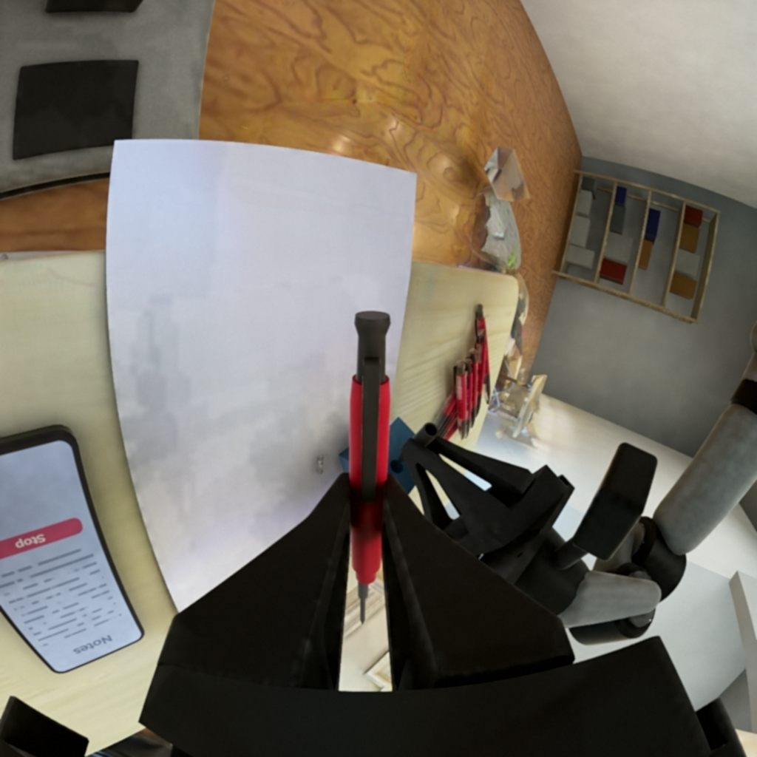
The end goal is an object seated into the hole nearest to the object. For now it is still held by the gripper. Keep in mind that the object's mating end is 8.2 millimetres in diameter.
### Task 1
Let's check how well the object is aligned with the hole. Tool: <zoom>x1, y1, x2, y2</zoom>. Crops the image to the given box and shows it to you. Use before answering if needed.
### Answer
<zoom>360, 400, 460, 500</zoom>
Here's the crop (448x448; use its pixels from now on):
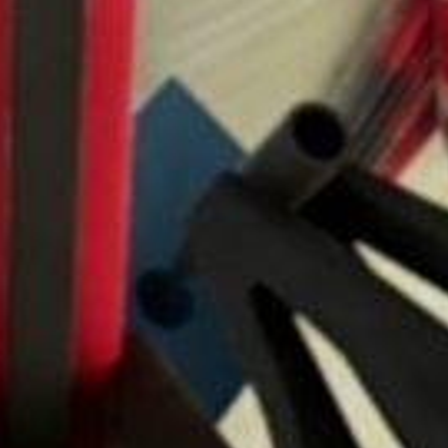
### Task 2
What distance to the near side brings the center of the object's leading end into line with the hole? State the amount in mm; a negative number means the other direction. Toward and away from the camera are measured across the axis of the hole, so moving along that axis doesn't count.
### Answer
3.9
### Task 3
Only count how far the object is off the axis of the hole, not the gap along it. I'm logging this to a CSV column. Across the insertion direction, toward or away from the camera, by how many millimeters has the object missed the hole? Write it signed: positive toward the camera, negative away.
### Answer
-3.9
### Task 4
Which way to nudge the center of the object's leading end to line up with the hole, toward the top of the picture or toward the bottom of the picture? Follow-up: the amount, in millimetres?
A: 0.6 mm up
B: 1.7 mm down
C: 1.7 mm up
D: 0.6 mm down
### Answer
B
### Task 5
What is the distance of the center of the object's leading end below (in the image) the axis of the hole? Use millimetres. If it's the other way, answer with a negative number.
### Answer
-1.7
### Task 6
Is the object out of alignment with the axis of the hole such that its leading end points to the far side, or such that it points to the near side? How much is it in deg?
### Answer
10.9° to the far side
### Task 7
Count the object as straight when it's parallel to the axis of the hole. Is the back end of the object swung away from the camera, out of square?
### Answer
No
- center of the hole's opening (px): (164, 298)
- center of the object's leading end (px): (174, 278)
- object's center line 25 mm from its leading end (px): (237, 215)
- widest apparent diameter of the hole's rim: 69 px
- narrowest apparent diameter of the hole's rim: 51 px
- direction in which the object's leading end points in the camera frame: [-0.33, 0.56, 0.76]
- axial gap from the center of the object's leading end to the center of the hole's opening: 0.3 mm
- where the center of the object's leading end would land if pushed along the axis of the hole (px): (173, 279)
